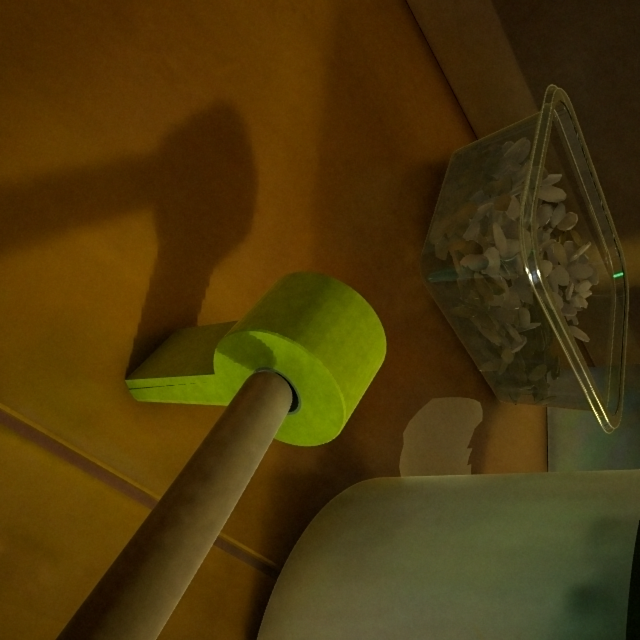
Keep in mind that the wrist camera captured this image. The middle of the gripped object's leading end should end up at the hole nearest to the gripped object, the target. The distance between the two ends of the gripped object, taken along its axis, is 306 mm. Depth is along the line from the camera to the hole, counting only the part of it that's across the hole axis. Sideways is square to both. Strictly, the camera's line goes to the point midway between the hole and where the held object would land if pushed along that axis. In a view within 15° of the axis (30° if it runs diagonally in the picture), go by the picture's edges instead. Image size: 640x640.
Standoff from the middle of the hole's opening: 6.8 mm
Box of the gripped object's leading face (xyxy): [250, 367, 294, 406]
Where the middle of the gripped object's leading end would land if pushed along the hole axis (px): (286, 369)
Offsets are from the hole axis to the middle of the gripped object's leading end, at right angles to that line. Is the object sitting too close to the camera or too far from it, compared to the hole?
Too close
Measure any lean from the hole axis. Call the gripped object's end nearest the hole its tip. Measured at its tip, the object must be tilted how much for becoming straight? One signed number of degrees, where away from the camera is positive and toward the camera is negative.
-11°
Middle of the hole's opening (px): (276, 391)
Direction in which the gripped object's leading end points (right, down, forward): [0.30, -0.49, 0.82]
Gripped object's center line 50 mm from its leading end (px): (165, 558)
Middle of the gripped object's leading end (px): (272, 387)
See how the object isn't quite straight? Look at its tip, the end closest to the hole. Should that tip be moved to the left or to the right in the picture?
Right
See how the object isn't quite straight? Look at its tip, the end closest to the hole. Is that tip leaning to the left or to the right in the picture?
Left
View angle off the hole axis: 53 degrees
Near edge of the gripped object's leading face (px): (283, 372)
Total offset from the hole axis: 9.4 mm
